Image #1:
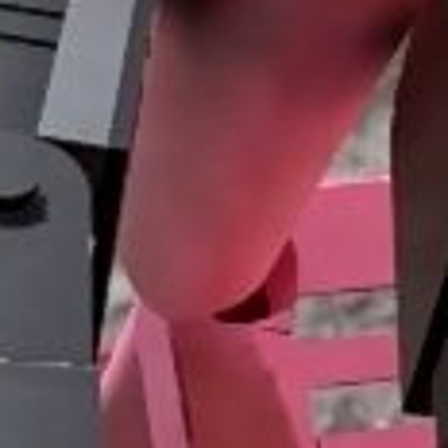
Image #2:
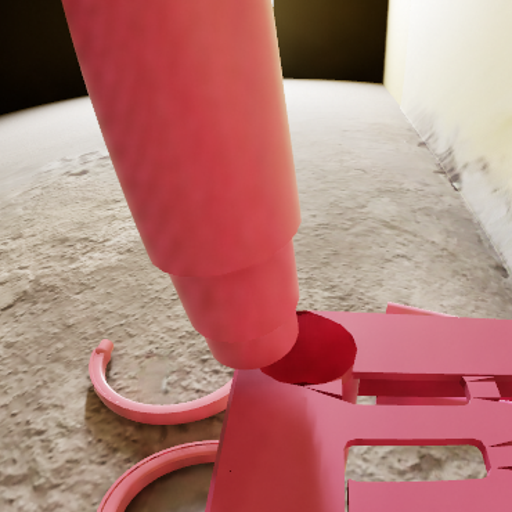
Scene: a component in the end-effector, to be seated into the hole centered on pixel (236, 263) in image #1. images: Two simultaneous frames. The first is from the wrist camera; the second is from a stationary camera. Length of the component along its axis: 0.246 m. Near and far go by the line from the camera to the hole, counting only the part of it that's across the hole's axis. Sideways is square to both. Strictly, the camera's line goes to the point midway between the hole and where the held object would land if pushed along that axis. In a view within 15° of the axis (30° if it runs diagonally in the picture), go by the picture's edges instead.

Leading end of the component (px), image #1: [183, 267]
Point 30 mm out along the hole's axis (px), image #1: [276, 192]
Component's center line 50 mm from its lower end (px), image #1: [212, 186]
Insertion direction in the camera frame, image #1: [-0.15, 0.41, 0.90]
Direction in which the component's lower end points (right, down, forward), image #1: [-0.05, 0.28, 0.96]
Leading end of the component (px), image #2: [252, 333]
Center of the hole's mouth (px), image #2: [304, 347]
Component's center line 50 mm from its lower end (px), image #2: [182, 66]
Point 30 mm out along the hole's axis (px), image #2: [307, 207]
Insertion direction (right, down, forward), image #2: [-0.02, 0.77, 0.64]
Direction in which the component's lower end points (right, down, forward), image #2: [0.10, 0.68, 0.73]
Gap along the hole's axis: 4 mm
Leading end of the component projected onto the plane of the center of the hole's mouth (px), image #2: [254, 349]
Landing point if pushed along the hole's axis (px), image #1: [179, 276]

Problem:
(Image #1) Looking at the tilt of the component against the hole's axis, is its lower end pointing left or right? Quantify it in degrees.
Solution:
Right, 1°

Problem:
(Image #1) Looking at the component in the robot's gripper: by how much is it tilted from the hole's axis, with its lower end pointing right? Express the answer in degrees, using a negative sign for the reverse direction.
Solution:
1

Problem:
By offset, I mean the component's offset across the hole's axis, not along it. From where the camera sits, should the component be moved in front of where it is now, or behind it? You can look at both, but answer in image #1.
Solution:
behind

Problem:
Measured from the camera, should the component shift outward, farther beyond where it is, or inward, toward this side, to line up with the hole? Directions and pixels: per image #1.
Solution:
Outward

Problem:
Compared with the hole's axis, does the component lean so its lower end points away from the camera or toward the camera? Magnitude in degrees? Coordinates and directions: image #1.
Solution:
Away, 10°

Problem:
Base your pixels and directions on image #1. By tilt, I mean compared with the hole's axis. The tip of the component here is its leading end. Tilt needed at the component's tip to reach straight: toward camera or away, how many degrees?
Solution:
Toward, 10°

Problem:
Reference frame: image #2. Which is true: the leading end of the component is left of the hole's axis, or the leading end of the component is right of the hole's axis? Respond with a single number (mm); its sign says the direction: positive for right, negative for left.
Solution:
-10
